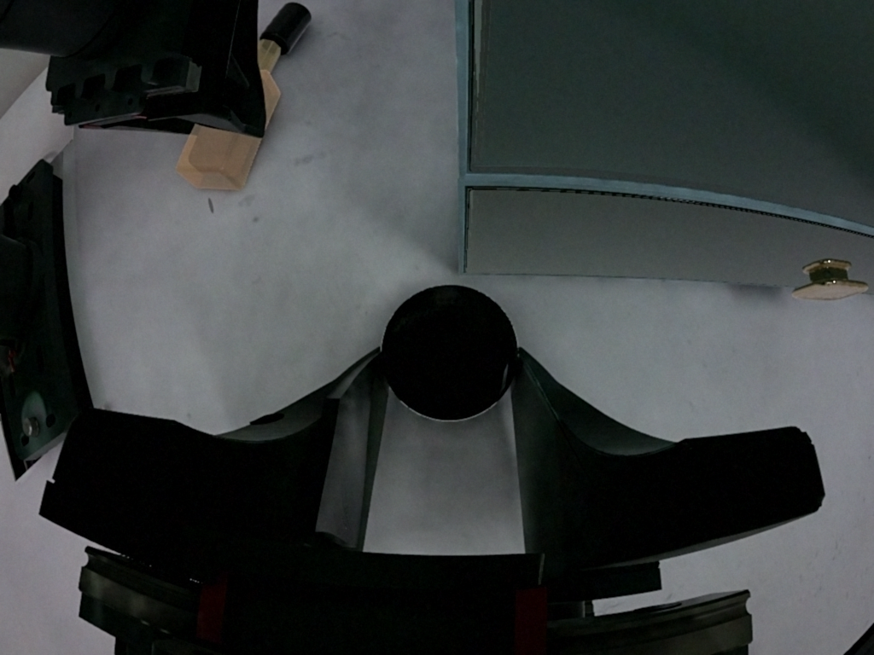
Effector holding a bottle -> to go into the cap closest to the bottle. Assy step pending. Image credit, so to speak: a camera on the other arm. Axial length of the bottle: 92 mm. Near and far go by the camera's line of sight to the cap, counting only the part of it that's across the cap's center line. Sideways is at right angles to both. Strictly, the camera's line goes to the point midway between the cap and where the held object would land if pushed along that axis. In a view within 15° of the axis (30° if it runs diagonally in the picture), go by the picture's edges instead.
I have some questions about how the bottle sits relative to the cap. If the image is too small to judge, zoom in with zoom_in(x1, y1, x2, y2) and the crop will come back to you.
zoom_in(240, 0, 340, 100)
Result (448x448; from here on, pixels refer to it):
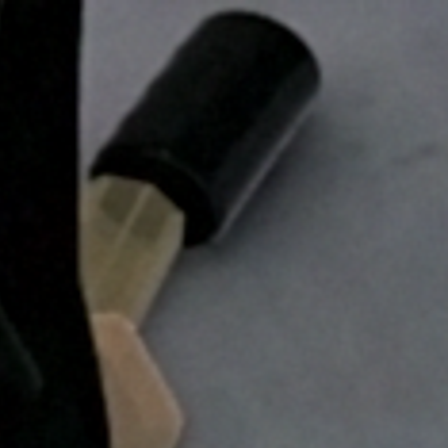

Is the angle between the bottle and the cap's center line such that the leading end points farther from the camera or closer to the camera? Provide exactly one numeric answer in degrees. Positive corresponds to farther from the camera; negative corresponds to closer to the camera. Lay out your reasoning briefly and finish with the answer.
Leading end at x=127, y=217
10 mm back along its center line: x=99, y=269
If it were straight, that would be at x=91, y=269
The difference has a component of 3.4 px closer to the camera
At about 4.11 px/mm, that's 3.4 / 4.11 = 0.8 mm
Its rear end leans asin(0.8 / 10) = 5° that way, so its leading end points farther from the camera
=> 5

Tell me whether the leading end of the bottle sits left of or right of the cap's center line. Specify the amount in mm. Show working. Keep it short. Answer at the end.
Leading end at x=127, y=217, cap at x=153, y=200
Gap along the axis ≈ 3.7 mm
Pushed straight in, it lands at x=140, y=198
Its miss has a component of 11.8 px left
Scale that way ≈ 7.03 px/mm
Offset = 11.8 / 7.03 = 1.7 mm
=> left, 1.7 mm
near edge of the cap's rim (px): x=177, y=167
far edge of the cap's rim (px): x=131, y=231
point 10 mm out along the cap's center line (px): x=117, y=252
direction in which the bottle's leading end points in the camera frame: [0.18, -0.97, 0.14]
